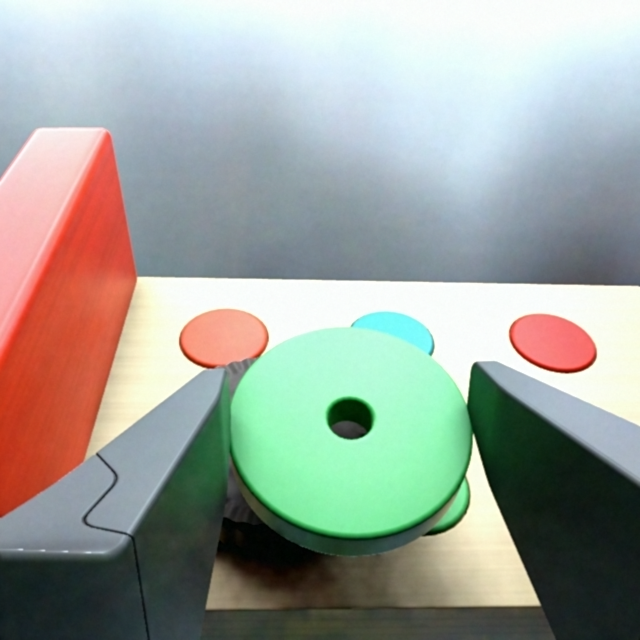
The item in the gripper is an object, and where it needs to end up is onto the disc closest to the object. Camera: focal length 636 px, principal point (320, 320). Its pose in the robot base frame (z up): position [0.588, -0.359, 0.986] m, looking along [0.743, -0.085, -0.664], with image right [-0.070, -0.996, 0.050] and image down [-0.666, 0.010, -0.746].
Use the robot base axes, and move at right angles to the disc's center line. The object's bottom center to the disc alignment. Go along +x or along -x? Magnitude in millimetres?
9.8 mm +x
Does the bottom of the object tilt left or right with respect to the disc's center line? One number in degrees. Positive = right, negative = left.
+0.9
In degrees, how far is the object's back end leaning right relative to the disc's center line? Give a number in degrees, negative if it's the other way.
-0.9
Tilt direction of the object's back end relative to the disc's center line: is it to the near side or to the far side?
Near side
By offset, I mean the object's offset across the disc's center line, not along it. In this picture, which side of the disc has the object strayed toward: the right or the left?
It has strayed toward the right.
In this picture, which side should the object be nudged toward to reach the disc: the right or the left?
It should be nudged toward the left.
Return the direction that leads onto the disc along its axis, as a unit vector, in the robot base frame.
[0.00, 0.00, -1.00]
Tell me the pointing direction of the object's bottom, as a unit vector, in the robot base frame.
[0.12, -0.03, -0.99]
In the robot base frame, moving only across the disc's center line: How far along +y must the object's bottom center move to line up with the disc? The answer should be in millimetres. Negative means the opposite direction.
+14.0
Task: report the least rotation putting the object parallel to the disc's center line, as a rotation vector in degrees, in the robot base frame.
[2, 7, 0]
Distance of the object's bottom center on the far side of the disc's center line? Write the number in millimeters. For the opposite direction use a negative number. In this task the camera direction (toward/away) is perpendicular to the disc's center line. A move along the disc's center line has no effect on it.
-8.4
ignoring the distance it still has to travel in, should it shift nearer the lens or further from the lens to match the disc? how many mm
further from the lens, 8.4 mm
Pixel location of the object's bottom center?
(347, 441)
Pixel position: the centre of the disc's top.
(270, 429)
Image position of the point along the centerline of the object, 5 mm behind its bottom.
(349, 426)
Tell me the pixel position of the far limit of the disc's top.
(279, 352)
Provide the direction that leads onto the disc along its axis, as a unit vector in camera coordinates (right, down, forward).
[-0.05, 0.75, 0.66]
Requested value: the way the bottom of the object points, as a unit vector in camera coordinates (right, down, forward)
[-0.03, 0.66, 0.75]
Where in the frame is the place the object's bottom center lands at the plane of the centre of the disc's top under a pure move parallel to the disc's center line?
(344, 468)
